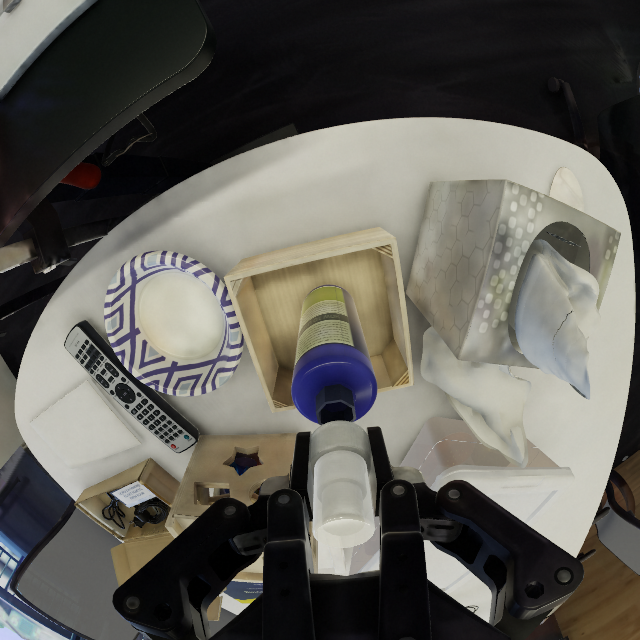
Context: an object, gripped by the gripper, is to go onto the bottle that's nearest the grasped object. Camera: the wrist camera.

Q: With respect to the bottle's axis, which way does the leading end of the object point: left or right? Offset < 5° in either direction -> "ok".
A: ok
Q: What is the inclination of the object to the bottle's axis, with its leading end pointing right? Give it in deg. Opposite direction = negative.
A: 1
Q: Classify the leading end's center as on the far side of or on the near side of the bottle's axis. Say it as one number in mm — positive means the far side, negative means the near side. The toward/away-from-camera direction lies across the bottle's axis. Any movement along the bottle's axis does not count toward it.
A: -3.0
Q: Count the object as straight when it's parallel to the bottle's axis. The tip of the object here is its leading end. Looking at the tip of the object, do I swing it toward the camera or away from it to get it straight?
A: Toward
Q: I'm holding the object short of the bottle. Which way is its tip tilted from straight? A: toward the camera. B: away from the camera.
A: B
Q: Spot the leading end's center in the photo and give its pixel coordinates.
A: (339, 443)
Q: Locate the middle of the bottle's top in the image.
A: (336, 415)
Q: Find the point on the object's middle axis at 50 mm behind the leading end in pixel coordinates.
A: (343, 531)
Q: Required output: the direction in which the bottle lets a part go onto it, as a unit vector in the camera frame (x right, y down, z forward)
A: [0.00, -0.39, 0.92]
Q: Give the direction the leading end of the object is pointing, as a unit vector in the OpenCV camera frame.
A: [0.01, -0.32, 0.95]
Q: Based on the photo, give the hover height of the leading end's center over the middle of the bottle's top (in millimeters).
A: 24.3 mm
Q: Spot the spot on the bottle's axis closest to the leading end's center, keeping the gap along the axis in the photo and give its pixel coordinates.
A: (338, 448)
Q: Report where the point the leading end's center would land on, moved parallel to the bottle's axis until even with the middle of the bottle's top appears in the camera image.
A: (336, 411)
